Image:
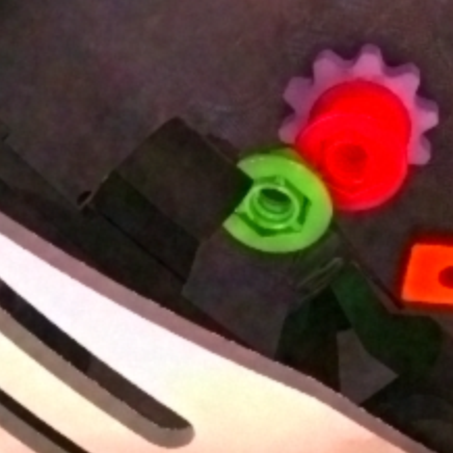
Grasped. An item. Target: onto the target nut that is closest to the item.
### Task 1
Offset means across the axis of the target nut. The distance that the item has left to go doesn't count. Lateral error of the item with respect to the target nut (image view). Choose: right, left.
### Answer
Left
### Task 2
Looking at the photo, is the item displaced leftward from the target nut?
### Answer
Yes
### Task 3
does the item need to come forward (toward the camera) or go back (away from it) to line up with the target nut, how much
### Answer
forward, 12.4 mm
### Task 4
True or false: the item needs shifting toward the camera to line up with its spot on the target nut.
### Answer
True
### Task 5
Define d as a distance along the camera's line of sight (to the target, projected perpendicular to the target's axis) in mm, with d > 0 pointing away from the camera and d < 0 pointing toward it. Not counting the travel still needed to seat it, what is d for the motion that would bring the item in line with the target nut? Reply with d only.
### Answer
-12.4
